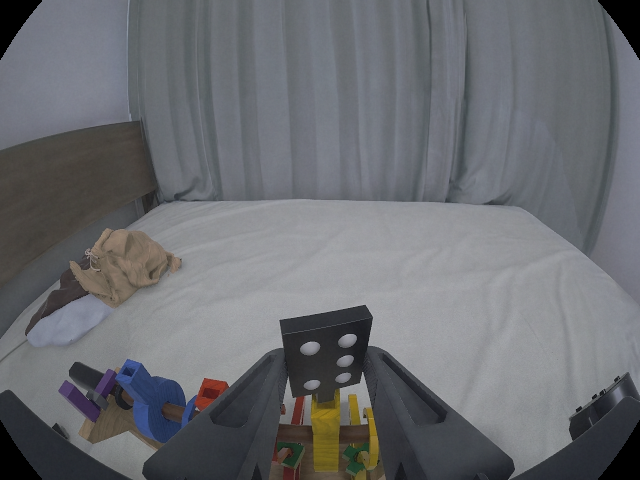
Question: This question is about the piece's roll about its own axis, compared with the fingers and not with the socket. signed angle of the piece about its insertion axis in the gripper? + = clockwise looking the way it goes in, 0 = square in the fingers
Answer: -15°
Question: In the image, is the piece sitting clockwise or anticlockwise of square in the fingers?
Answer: anticlockwise
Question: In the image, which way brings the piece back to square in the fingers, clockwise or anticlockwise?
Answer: clockwise
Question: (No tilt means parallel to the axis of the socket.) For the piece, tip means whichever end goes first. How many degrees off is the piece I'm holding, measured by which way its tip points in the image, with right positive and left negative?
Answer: -2°
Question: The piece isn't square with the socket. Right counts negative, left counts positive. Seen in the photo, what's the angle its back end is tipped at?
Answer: -2°
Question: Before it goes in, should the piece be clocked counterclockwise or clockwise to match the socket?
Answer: clockwise
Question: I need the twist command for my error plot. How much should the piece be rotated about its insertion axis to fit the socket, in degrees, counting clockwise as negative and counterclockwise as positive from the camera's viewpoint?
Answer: -16°
